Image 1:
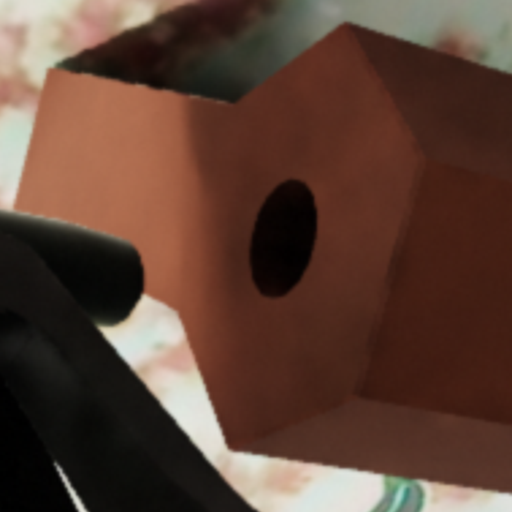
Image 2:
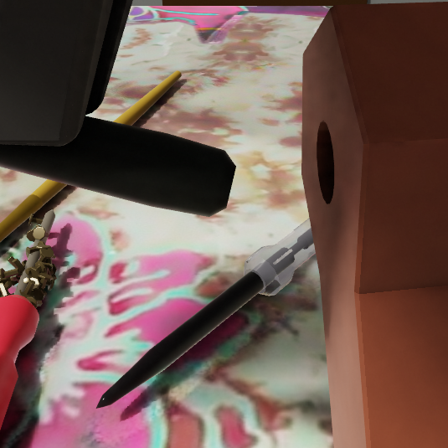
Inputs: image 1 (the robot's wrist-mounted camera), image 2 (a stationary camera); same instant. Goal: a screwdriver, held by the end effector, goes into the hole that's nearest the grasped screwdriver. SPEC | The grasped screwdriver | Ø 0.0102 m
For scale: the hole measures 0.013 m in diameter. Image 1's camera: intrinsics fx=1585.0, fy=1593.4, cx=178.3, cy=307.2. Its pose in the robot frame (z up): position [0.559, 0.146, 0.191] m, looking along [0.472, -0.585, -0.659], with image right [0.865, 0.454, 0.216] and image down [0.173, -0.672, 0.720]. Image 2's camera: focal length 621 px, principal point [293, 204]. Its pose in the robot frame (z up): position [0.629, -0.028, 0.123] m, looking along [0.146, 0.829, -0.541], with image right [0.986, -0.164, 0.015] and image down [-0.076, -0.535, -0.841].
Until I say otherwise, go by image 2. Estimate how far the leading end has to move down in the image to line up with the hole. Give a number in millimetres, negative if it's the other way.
-2.7
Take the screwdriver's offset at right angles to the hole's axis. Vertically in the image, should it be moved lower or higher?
Higher
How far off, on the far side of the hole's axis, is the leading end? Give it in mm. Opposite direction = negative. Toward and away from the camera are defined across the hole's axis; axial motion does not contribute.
-8.9
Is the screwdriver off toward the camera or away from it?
toward
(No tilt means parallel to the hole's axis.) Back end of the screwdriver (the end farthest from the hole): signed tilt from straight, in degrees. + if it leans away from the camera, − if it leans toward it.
3°
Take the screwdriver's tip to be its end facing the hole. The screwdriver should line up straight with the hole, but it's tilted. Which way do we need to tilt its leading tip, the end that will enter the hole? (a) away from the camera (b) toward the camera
a
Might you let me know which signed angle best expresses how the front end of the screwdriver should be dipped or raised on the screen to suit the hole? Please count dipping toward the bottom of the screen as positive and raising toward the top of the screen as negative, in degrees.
-18°
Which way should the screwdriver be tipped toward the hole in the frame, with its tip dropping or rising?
rising
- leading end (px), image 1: [124, 284]
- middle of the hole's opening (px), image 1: [282, 238]
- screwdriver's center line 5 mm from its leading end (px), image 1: [90, 278]
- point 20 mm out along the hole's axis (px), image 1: [118, 200]
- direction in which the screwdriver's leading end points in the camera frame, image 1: [0.68, 0.13, 0.72]
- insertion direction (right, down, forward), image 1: [0.86, 0.17, 0.47]
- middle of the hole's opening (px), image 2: [325, 162]
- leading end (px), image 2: [231, 187]
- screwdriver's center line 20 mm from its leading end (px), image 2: [87, 153]
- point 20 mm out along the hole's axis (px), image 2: [196, 171]
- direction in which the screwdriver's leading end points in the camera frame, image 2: [0.97, 0.23, 0.10]
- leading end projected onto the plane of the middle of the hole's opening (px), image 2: [338, 179]
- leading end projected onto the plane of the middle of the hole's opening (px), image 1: [247, 310]
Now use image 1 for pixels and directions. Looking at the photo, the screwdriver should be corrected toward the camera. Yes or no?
Yes
